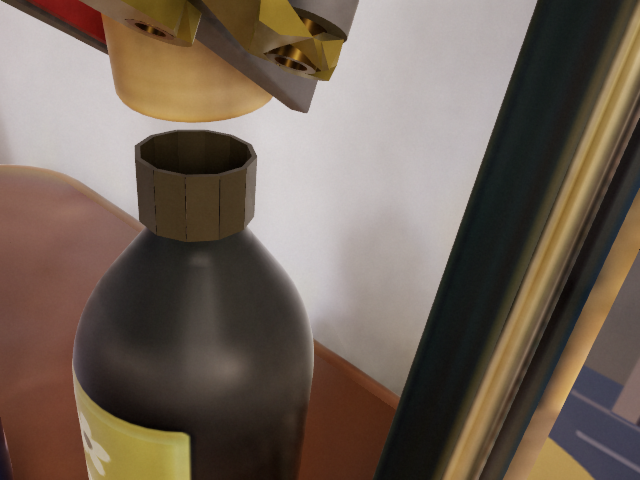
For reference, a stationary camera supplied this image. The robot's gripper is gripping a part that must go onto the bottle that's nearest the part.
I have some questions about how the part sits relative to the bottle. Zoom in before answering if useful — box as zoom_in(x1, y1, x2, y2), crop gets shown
zoom_in(50, 0, 340, 290)
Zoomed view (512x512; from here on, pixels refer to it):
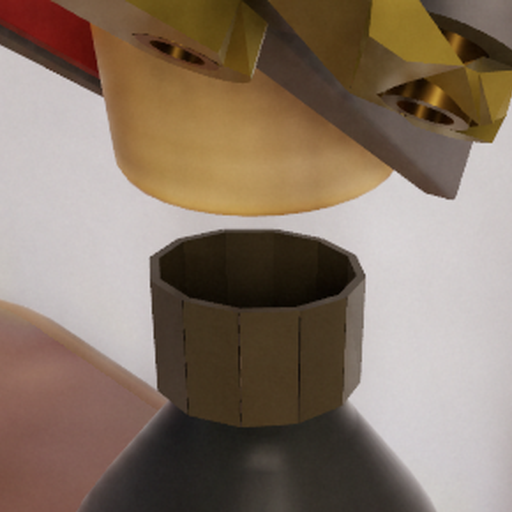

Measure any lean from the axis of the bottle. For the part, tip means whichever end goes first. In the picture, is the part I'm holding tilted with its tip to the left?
No

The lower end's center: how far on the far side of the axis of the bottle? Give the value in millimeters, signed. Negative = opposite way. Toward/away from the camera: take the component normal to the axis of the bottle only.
-6

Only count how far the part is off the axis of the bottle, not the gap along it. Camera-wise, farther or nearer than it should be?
Nearer

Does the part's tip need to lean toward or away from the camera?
It needs to lean toward the camera.

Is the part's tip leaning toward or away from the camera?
It's leaning away from the camera.

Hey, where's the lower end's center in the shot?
[262, 155]

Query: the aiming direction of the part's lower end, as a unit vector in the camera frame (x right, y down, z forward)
[-0.06, 0.77, 0.63]

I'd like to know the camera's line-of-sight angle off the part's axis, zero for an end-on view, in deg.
66

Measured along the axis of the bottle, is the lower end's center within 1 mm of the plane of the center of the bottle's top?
no

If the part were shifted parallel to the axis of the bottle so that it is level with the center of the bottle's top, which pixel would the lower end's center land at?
[263, 284]

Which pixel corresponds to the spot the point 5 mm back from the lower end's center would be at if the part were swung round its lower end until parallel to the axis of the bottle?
[262, 117]
